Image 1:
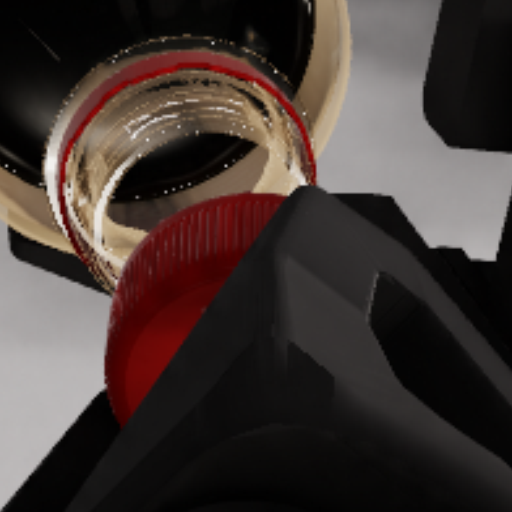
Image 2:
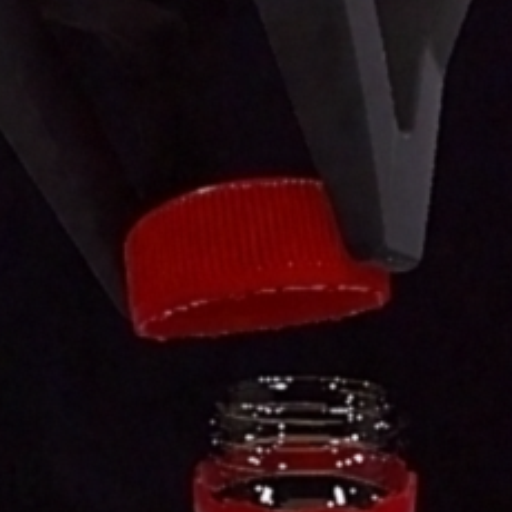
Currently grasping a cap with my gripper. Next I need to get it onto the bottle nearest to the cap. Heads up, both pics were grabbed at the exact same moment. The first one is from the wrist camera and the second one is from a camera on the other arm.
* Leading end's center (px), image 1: (255, 314)
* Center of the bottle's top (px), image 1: (204, 227)
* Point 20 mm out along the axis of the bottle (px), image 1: (237, 313)
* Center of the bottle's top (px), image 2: (305, 390)
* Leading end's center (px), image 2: (263, 317)
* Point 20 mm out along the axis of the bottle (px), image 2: (306, 236)
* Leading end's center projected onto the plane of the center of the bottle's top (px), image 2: (264, 396)
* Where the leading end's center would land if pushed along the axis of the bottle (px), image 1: (239, 273)
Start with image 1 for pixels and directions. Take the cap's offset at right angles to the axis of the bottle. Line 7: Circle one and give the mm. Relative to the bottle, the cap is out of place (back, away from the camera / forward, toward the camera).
Back, away from the camera, 6.7 mm
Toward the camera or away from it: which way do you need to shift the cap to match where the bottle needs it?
Toward
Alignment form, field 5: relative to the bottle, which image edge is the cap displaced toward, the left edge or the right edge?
Right edge
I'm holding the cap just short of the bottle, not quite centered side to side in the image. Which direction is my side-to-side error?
Rightward.
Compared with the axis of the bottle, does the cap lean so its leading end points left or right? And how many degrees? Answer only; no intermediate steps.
Right, 12 deg
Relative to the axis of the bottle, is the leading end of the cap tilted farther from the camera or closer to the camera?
Closer
